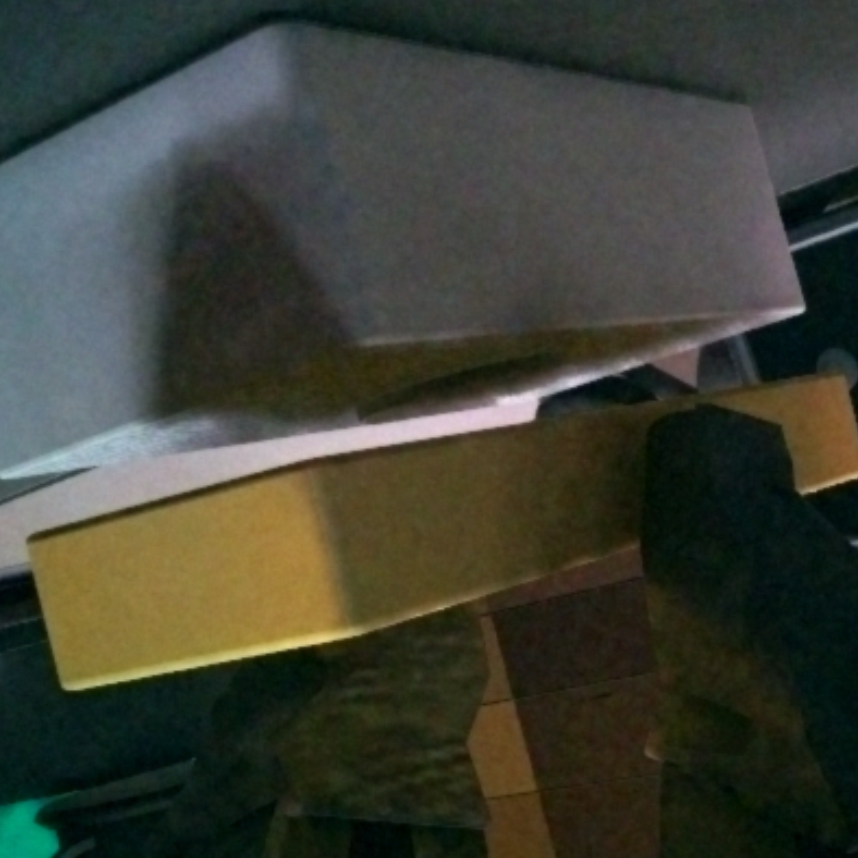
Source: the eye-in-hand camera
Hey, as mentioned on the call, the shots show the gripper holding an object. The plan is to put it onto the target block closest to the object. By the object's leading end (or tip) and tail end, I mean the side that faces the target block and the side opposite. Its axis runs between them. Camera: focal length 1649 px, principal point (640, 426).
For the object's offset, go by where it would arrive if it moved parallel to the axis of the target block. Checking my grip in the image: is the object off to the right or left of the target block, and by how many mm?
Right, 2.6 mm

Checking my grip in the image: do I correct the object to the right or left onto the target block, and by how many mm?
Left, 2.6 mm

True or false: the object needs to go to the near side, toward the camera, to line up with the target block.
False

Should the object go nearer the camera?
No

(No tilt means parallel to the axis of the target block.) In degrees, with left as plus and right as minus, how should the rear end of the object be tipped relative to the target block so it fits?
-2°
